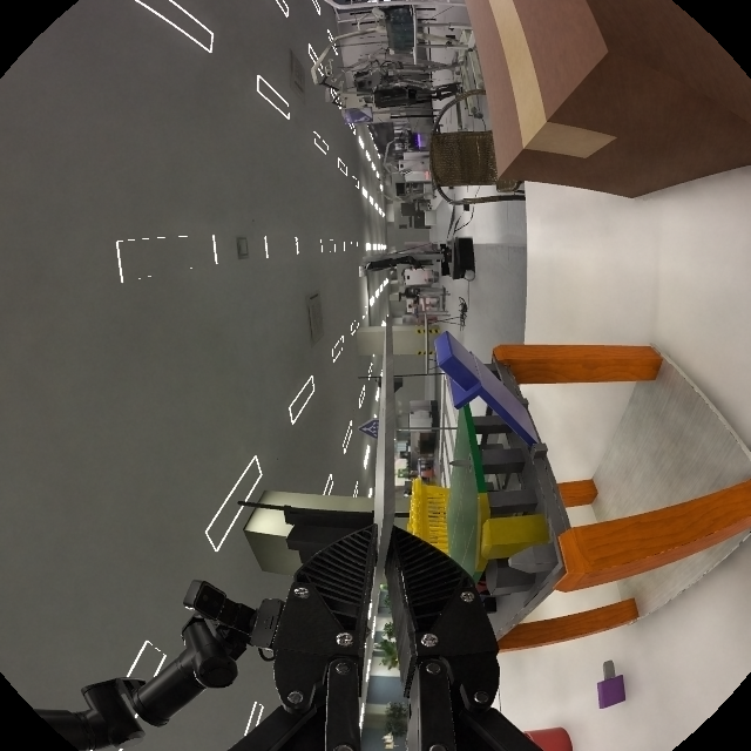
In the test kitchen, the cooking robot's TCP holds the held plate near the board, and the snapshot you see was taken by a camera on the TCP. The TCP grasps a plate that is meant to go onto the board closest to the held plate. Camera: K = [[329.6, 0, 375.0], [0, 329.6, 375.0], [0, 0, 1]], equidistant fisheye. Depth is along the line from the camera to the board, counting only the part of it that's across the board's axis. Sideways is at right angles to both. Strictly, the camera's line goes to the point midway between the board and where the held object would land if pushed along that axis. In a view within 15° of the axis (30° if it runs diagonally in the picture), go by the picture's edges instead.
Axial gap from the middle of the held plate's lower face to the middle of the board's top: 45.6 mm
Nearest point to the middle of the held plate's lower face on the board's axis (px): (384, 523)
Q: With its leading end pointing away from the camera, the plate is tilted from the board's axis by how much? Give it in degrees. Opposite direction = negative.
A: 8
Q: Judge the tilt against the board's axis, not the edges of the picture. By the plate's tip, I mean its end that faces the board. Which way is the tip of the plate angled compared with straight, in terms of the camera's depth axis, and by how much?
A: Away from the camera, 8°
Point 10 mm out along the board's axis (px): (442, 523)
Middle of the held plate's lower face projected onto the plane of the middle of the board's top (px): (460, 473)
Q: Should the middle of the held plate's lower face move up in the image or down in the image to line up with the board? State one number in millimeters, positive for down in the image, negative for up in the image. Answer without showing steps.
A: 30.4
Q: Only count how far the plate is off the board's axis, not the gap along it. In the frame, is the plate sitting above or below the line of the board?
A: Above
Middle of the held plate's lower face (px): (384, 474)
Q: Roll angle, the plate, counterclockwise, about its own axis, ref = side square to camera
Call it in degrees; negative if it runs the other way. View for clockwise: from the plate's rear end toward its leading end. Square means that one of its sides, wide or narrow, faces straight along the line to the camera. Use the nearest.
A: 34
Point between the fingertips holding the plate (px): (381, 547)
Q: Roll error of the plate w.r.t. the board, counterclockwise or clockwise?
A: Clockwise
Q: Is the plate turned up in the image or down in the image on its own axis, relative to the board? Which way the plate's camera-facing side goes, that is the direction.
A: Down
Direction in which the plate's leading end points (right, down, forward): [1.00, 0.05, 0.00]
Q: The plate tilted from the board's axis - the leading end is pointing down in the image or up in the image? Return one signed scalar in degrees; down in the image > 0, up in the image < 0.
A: 1
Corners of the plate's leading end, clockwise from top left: (392, 316), (395, 514), (376, 603), (380, 460)
